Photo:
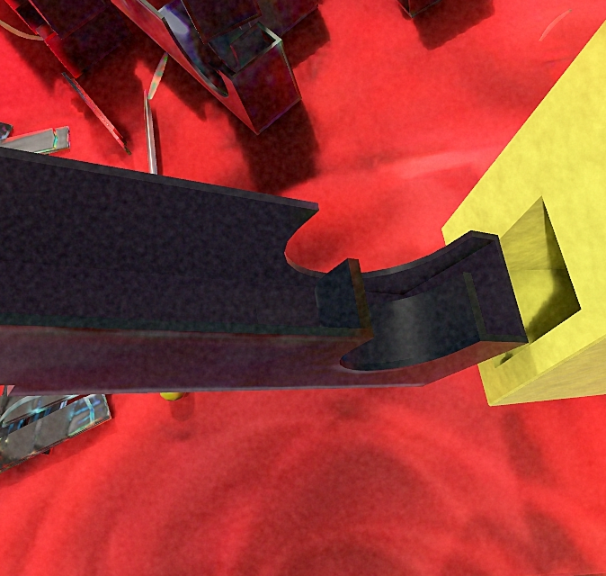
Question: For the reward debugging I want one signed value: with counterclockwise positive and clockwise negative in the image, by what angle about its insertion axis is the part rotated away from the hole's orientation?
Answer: -3°
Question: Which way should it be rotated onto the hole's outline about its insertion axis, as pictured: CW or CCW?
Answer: CCW
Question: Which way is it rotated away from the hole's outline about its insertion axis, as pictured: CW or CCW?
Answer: CW
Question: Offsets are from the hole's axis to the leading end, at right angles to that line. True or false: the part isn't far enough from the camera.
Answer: False
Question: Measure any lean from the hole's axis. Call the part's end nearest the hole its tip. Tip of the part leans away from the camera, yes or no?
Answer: Yes
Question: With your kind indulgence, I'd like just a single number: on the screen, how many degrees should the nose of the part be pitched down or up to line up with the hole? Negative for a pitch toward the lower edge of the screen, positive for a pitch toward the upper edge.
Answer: +5°
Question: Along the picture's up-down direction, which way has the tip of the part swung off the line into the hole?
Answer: Downward
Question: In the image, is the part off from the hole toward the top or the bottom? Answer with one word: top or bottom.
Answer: bottom
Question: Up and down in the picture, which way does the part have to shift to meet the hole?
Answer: Up
